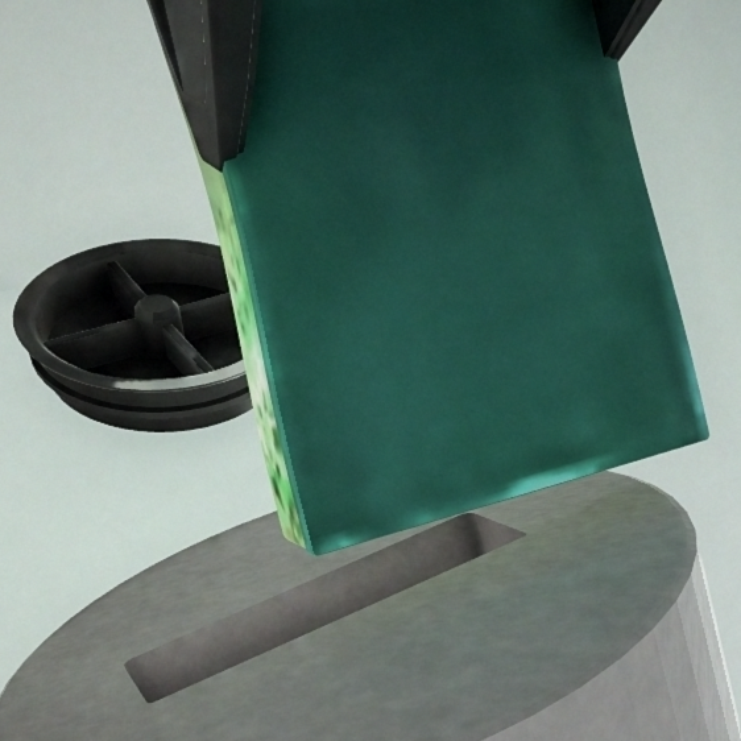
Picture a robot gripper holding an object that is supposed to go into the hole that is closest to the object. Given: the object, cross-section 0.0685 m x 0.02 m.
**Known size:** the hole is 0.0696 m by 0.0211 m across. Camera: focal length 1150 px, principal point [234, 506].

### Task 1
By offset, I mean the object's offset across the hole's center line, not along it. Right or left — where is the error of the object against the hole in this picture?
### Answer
Right
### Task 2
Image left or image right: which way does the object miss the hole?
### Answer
Image right
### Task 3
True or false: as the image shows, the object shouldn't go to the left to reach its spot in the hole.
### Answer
False
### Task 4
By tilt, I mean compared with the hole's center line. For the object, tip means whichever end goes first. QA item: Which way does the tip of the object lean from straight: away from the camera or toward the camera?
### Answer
The tip leans 9° toward the camera.
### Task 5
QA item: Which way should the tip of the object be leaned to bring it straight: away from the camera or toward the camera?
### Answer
The tip should be leaned 9° away from the camera.
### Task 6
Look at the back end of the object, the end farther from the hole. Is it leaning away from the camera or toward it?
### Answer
Away
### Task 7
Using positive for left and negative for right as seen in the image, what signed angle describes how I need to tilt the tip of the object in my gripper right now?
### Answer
-3°
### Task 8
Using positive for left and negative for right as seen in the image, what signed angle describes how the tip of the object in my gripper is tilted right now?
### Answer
3°
